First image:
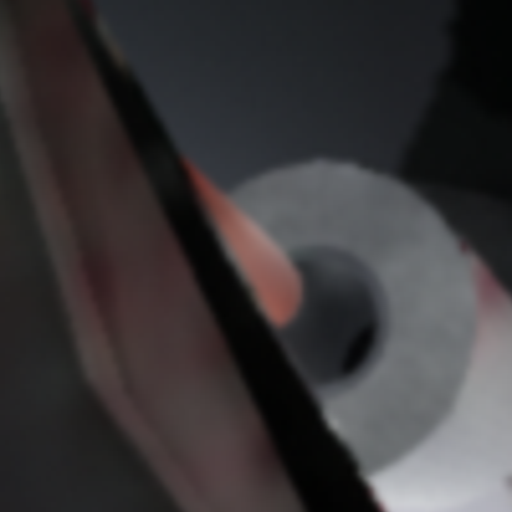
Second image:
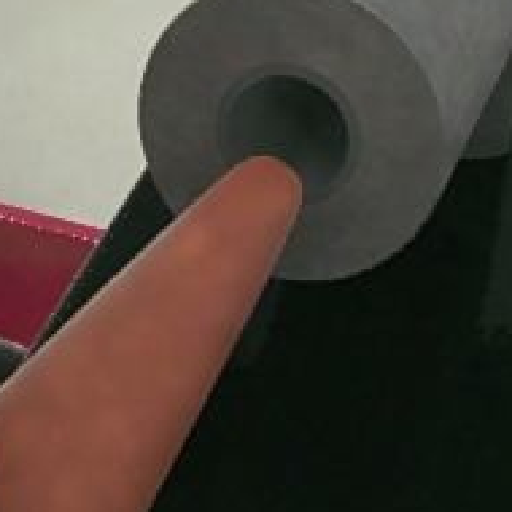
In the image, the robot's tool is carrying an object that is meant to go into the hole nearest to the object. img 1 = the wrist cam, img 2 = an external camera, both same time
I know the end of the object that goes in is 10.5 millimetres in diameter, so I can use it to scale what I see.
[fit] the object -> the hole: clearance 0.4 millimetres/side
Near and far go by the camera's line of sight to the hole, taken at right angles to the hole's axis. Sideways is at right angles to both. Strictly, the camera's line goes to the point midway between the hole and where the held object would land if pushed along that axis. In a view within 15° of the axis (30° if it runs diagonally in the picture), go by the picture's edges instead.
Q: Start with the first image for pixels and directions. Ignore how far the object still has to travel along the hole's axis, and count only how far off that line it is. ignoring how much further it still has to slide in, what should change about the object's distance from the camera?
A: make it closer
